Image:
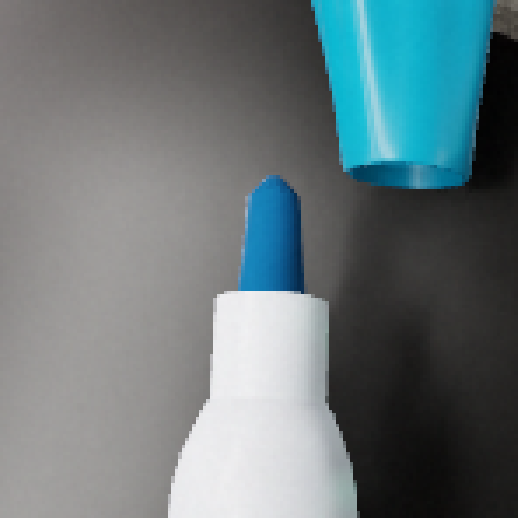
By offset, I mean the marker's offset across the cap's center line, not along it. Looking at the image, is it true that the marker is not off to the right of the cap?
Yes
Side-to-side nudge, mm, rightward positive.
12 mm
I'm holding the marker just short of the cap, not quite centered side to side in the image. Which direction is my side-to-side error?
Leftward.
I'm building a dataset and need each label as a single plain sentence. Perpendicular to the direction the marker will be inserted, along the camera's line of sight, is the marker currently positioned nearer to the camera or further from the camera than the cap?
It is positioned nearer to the camera.
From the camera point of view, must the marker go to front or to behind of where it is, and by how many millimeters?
To behind, 5 mm
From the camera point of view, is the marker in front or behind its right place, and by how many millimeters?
In front, 5 mm
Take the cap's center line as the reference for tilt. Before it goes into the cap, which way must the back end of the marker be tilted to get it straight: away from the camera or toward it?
The back end must be tilted 7° away from the camera.
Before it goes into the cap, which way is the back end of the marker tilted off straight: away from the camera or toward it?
The back end is tilted 7° toward the camera.
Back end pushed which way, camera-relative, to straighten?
Away from the camera.
